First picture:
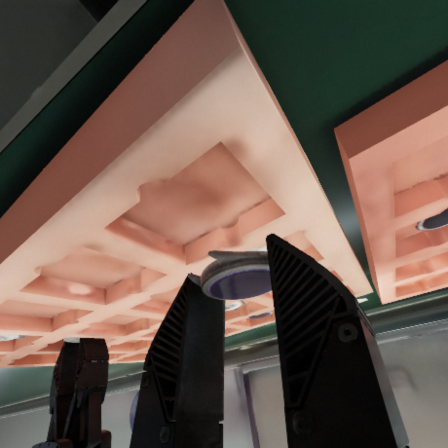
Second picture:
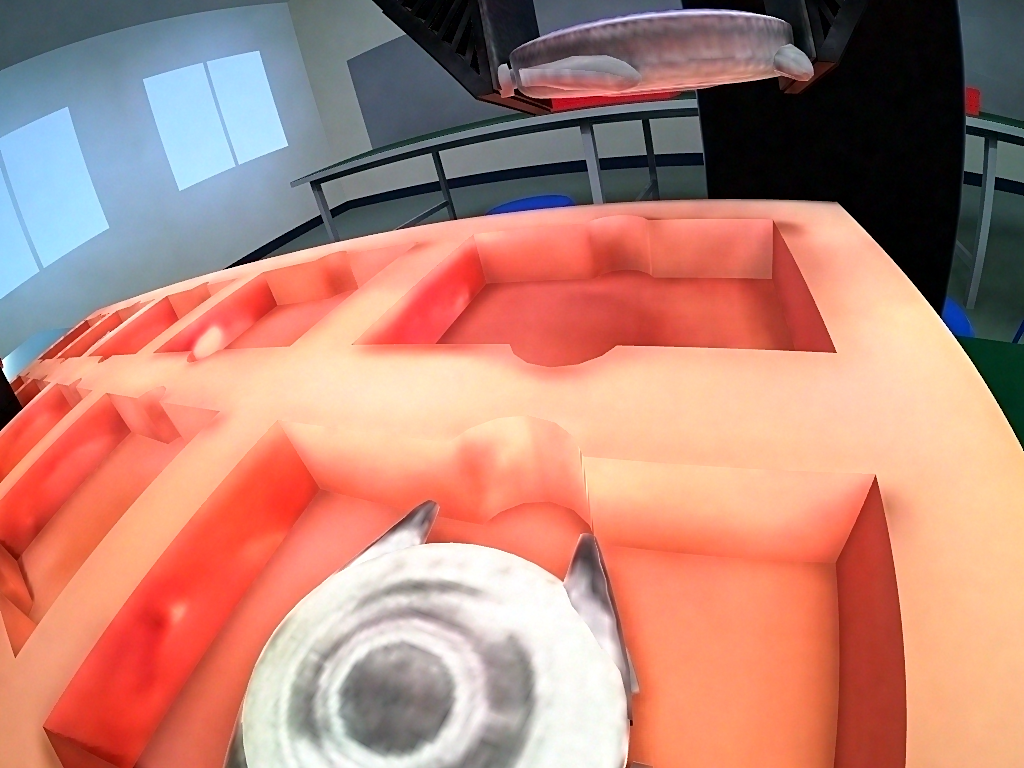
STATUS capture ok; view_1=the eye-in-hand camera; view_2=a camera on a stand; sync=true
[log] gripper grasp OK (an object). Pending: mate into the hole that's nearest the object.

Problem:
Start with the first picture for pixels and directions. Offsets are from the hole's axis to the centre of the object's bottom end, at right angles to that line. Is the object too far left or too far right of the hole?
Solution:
right
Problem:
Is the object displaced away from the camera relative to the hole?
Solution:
No
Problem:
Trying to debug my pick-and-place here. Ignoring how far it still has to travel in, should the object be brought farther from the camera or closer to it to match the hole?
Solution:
Farther
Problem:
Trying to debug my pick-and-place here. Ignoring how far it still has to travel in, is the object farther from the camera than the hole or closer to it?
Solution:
Closer
